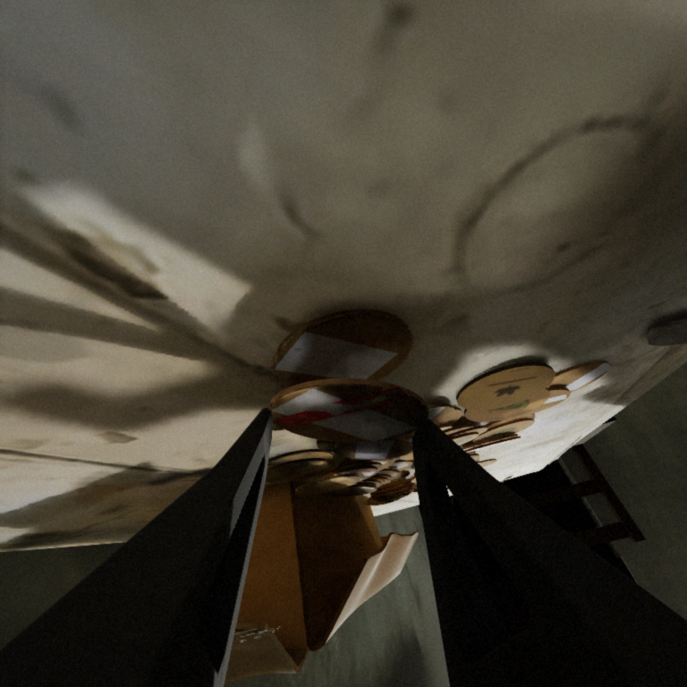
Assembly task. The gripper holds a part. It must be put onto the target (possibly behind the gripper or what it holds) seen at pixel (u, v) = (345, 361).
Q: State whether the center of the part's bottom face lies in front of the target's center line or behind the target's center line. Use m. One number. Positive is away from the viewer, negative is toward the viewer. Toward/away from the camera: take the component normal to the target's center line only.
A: 0.001
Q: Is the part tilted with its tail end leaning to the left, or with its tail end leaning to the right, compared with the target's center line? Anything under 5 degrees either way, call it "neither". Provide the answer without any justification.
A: Left
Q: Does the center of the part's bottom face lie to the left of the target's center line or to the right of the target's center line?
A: Left
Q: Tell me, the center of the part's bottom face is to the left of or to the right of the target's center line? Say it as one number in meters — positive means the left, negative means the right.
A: 0.004
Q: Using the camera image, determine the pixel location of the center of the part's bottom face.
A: [348, 414]
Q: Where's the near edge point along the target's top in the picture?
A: [335, 316]
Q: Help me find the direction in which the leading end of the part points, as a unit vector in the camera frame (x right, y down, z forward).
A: [0.03, -0.82, 0.56]
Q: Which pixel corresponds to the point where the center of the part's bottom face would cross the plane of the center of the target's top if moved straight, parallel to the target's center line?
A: [336, 364]
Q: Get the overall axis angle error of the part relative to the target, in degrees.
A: 13
